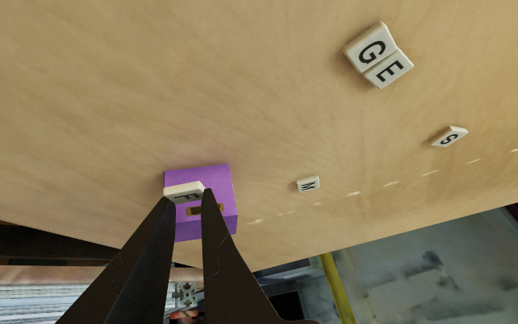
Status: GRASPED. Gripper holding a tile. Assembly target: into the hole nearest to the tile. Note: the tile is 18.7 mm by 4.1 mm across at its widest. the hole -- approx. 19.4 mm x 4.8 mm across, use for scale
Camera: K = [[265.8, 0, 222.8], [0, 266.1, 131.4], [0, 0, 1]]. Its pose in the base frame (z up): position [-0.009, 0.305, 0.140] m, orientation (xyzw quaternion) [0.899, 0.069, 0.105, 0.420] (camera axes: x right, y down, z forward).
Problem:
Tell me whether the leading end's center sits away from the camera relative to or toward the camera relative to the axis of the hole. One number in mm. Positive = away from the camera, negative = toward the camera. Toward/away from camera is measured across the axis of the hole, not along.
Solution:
-3.7

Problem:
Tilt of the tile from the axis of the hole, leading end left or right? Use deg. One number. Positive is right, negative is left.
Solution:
12

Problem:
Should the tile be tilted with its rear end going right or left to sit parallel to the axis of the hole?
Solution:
right

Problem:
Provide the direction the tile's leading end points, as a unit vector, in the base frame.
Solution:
[0.40, -0.90, -0.15]

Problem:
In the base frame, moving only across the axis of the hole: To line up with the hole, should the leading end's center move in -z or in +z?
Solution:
-z

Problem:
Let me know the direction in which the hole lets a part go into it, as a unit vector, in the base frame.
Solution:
[0.22, -0.98, 0.00]

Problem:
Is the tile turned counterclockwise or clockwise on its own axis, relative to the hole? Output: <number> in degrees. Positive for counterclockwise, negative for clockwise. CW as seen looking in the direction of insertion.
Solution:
-1

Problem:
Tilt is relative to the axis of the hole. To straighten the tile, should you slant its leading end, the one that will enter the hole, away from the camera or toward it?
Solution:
toward

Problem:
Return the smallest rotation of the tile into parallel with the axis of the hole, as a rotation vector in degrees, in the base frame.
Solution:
[-9, -2, -11]

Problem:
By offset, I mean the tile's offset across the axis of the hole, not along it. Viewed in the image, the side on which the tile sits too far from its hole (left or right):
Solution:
Left

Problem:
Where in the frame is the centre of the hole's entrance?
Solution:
[204, 209]

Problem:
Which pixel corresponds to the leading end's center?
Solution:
[192, 198]

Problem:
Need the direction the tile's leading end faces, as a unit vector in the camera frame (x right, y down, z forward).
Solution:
[0.18, 0.47, 0.86]

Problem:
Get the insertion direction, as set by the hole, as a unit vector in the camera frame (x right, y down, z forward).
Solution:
[0.00, 0.63, 0.78]

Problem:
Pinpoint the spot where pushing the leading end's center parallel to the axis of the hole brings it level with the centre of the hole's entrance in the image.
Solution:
[196, 217]
